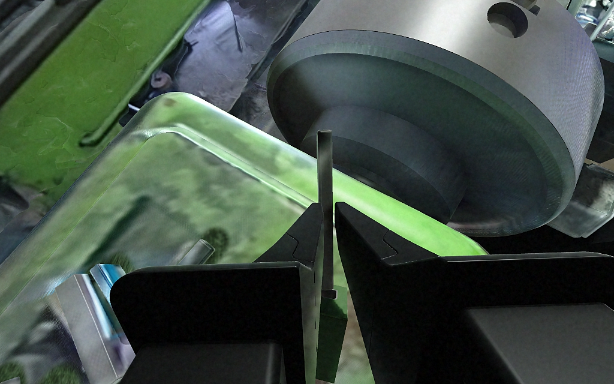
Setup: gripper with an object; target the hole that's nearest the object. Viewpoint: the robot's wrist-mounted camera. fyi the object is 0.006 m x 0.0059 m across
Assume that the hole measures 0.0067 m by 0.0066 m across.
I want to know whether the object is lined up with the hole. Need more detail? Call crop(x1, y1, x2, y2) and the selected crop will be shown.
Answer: crop(280, 230, 380, 330)
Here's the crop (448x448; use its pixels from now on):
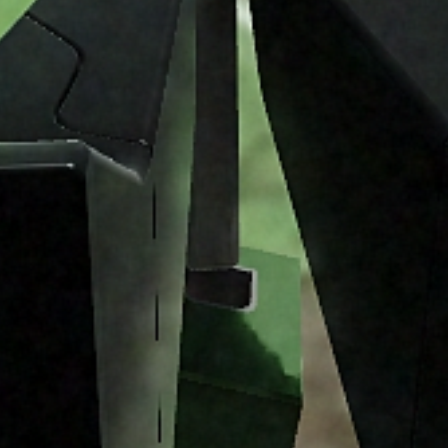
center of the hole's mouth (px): (219, 284)
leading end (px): (209, 257)
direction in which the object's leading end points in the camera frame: [0.03, 0.97, 0.24]
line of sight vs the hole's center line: 56 degrees

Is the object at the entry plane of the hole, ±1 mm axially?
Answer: yes
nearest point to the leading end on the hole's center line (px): (220, 279)
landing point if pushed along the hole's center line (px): (209, 261)
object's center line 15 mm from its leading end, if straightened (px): (232, 131)

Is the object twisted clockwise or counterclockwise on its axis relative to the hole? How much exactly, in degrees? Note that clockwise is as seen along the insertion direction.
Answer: counterclockwise, 12 degrees

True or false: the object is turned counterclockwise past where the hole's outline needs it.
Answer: True

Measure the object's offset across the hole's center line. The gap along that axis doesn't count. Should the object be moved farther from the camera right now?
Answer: No

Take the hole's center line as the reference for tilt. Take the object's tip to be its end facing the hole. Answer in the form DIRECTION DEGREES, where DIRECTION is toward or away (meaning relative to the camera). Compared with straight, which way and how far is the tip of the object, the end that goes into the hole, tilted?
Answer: away 2

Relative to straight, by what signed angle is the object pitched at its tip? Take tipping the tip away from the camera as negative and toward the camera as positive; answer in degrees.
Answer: -2°

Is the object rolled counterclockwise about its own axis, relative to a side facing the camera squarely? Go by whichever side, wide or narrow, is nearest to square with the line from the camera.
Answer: yes

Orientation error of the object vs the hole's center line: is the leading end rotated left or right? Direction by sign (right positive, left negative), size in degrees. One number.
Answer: 10

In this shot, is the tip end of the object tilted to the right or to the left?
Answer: It's tilted to the right.
